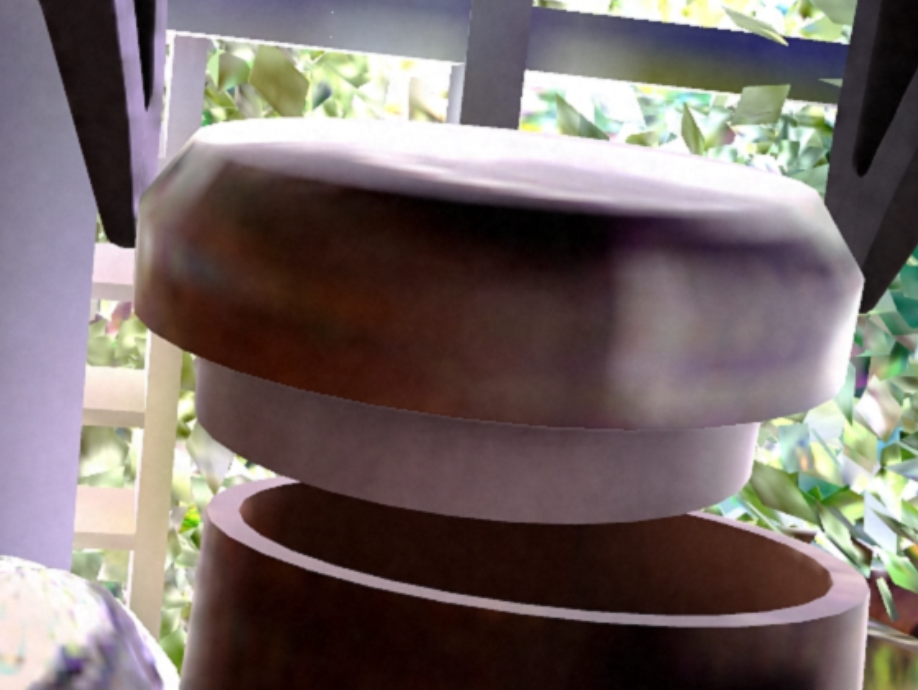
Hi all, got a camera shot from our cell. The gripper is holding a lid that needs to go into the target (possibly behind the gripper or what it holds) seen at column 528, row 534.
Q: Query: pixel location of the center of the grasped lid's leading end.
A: (469, 425)
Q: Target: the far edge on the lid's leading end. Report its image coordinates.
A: (482, 360)
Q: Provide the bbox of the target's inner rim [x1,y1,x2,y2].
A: [239, 477, 832, 615]
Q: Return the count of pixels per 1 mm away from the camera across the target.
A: 1.6
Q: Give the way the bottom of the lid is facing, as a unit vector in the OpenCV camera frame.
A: [-0.08, 0.95, 0.29]
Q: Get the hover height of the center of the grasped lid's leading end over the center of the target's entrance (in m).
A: 0.0134 m
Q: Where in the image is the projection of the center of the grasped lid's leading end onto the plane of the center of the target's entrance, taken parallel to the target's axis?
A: (457, 534)
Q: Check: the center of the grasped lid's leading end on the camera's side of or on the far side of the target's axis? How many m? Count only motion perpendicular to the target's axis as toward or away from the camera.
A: Camera's side, 0.0051 m
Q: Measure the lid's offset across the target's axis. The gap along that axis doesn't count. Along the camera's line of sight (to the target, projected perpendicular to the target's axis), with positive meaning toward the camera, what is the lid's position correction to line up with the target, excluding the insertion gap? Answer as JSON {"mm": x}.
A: {"mm": -5.1}
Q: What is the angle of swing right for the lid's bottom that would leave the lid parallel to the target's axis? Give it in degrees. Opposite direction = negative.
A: 1
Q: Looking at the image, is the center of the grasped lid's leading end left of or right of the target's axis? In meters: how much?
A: Left, 0.0086 m
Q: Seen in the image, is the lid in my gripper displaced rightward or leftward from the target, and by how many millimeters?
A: Leftward, 8.6 mm
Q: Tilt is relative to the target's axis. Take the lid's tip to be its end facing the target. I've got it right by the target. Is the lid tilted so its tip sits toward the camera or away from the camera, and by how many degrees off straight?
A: Tip away from the camera, 9°
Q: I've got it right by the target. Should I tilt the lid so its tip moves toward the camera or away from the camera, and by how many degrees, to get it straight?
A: Tip toward the camera, 9°
